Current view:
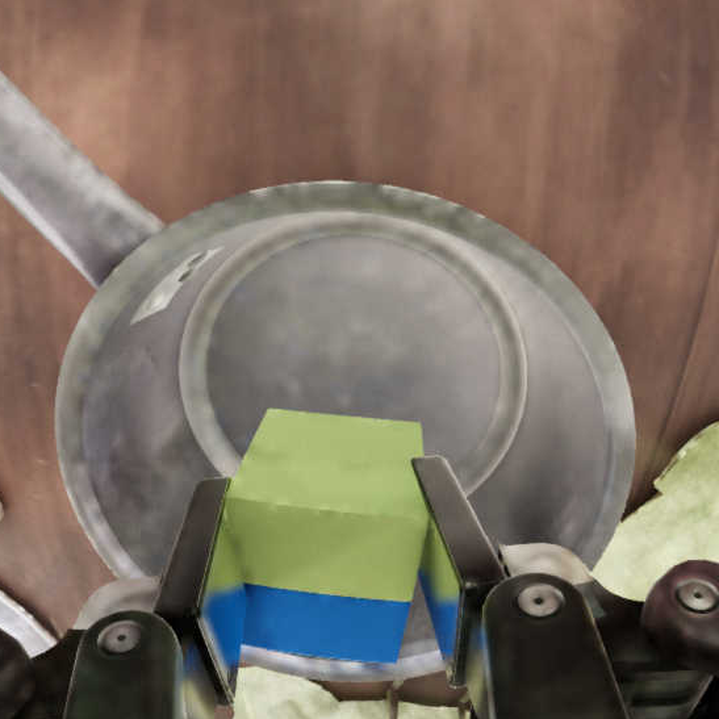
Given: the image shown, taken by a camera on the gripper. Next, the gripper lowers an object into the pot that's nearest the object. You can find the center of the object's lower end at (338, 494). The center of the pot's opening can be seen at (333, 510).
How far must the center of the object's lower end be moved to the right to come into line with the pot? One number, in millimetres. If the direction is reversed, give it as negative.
-0.6

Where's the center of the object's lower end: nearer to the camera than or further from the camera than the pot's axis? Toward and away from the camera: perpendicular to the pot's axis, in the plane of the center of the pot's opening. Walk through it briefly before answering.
Leading end at (338, 494), pot at (333, 510)
Gap along the axis ≈ 7.2 mm
Pushed straight in, it lands at (340, 476)
Its miss has a component of 34.6 px nearer to the camera
Scale that way ≈ 3.29 px/mm
Offset = 34.6 / 3.29 = 10.5 mm
Answer: Nearer

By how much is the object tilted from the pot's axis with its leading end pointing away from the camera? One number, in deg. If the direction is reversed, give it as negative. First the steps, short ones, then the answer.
If it were straight, the object would be seen about 36° from end-on
It's seen about 36° from end-on
Its back end leans 36 - 36 = 0°
Answer: 0

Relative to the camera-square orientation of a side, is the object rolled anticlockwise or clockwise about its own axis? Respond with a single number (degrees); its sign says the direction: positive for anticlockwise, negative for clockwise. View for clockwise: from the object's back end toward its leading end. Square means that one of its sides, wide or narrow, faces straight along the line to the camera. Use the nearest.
4

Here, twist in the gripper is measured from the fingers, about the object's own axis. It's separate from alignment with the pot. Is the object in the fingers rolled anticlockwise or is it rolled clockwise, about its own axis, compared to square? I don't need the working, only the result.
Clockwise
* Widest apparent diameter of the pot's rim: 557 px
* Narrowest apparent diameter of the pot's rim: 469 px
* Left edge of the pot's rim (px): (68, 459)
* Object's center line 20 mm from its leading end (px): (327, 553)
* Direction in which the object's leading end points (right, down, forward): [0.11, -0.35, 0.93]
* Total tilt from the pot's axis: 1°
